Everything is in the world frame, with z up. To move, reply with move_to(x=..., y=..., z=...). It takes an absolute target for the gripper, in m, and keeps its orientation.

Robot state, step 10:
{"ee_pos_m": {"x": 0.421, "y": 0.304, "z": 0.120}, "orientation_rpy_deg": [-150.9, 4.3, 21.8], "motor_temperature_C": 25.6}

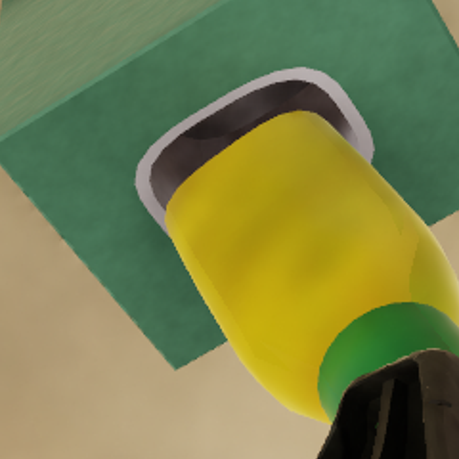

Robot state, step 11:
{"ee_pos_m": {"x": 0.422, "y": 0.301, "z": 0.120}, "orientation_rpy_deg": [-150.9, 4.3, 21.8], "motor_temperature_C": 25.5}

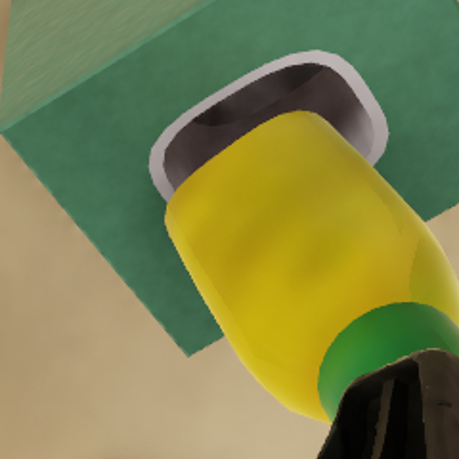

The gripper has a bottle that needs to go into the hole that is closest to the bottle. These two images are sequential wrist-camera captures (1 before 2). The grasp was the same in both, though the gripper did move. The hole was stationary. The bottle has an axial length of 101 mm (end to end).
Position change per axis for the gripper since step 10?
{"x": 0.001, "y": -0.003, "z": 0.000}
